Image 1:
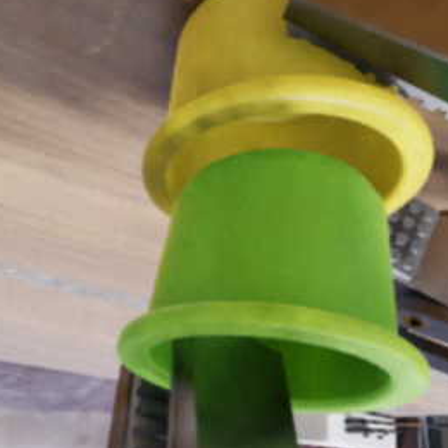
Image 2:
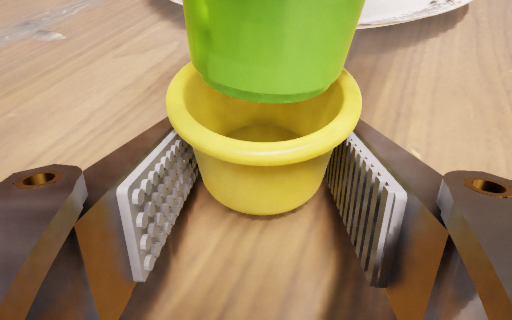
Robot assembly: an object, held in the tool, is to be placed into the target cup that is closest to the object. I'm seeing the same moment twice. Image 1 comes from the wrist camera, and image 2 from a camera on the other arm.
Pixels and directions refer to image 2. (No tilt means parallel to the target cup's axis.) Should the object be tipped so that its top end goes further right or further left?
left
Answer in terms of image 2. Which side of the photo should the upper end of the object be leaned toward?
The left.
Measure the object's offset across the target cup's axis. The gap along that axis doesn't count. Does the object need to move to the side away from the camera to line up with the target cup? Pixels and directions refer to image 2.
No
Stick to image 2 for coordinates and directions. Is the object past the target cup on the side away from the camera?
Yes
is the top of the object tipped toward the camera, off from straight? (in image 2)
no
